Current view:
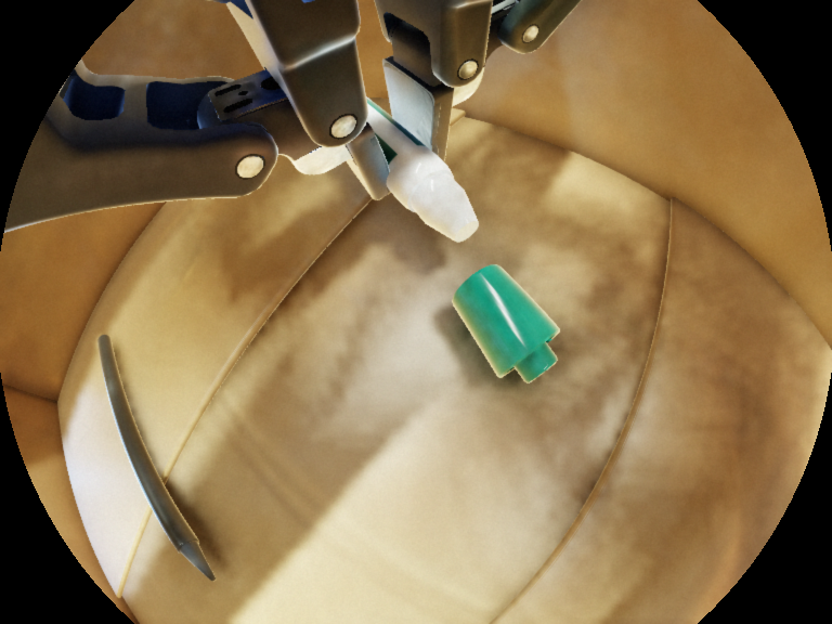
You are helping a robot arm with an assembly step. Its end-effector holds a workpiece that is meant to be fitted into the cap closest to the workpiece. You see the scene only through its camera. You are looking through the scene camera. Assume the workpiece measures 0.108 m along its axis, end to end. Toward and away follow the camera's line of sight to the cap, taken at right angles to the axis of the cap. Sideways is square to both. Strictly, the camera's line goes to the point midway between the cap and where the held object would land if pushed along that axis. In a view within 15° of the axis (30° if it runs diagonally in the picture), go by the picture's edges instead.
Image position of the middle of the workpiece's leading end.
(466, 231)
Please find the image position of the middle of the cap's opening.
(476, 285)
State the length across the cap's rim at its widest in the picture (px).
55 px
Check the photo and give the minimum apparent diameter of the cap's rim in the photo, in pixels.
18 px
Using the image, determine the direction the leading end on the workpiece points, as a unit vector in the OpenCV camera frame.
[0.54, 0.79, -0.28]
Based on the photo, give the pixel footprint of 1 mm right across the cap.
3.8
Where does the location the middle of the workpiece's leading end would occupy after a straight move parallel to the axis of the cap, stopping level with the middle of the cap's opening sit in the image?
(494, 262)
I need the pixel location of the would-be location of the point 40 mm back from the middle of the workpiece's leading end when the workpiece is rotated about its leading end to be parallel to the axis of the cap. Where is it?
(393, 159)
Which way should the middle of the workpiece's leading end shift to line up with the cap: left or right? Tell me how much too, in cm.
Left, 0.74 cm
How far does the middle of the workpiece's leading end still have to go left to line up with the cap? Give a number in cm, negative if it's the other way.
0.74
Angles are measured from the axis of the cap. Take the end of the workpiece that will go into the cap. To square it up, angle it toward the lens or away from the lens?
Toward the lens
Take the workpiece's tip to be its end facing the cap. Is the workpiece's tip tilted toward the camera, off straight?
No.
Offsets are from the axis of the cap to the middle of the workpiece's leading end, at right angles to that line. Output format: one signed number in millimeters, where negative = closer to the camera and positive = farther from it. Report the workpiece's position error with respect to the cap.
-4.5
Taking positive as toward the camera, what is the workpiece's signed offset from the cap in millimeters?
+4.5 mm
